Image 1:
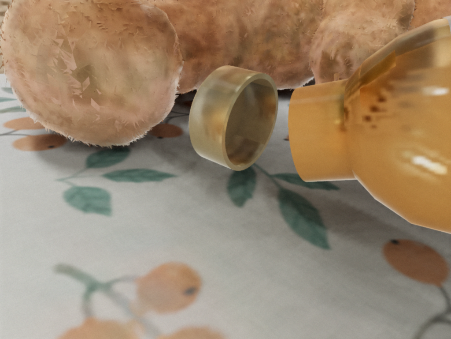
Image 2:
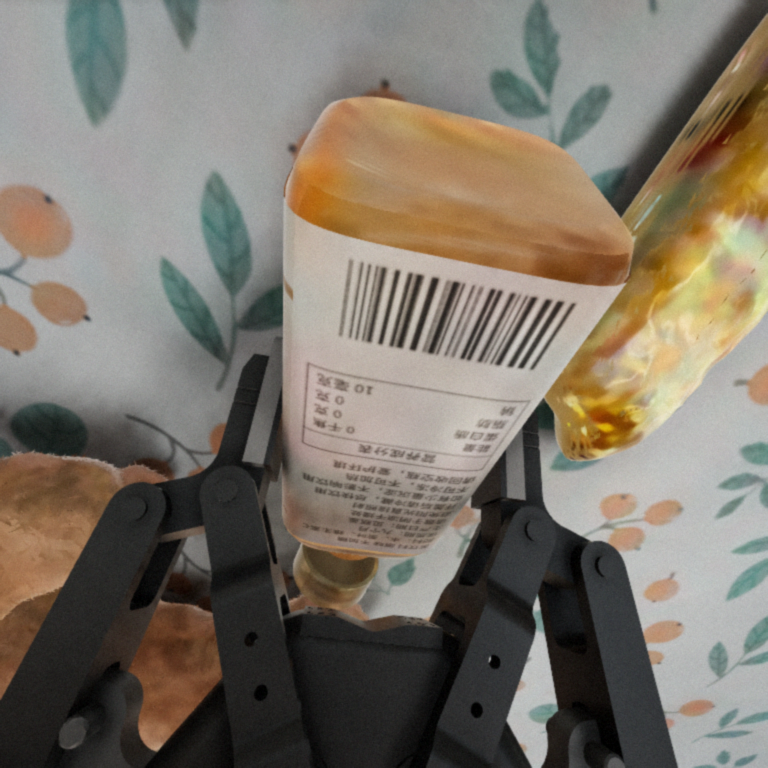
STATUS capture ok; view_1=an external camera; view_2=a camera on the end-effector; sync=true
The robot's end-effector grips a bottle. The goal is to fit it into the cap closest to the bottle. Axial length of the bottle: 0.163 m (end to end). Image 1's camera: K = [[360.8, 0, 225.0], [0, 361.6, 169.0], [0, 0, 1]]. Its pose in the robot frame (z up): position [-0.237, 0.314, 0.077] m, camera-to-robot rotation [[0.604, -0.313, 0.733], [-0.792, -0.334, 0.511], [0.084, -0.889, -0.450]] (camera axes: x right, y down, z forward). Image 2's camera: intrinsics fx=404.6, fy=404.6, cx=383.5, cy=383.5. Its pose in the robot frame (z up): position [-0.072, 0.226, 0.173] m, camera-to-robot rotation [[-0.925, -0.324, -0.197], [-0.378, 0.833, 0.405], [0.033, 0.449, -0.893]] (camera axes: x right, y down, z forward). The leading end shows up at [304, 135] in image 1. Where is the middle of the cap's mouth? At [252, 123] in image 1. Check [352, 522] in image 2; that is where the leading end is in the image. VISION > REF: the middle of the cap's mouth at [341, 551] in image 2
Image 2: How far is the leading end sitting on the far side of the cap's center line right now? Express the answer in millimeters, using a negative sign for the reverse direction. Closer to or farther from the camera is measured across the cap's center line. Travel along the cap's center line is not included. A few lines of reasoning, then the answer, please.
Image 2: leading end at [352, 522], cap at [341, 551]
Image 1: leading end at [304, 135], cap at [252, 123]
Let g be the gap along the axis, d the offset away from image 2's camera, and s the offset to the right in image 2
s ≈ -1.7 mm
In image 2 it looks 13.5 mm out along the axis: 0.69 g + 0.73 d = 13.5
In image 1 it looks -2.0 mm across the axis (down is positive): 1.0 d + 0.07 s = -2.0
Solving: g = 21.6 mm, d = -1.9 mm
Answer: -1.9
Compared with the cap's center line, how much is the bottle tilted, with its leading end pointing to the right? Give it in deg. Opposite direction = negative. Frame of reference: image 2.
4
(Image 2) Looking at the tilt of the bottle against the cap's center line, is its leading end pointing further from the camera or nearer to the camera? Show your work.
If it were straight, the bottle would be seen about 47° from end-on
It's seen about 25° from end-on
Its rear end leans 47 - 25 = 22° nearer to the camera, so its leading end points further from the camera
Answer: further
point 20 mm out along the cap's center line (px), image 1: [296, 138]
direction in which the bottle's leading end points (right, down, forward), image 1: [-0.87, 0.06, 0.49]
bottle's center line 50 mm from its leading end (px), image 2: [368, 467]
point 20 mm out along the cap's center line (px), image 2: [355, 523]
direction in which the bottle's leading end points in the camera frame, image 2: [-0.18, 0.67, 0.72]
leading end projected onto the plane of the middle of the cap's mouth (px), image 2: [337, 552]
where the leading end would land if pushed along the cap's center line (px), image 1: [255, 119]
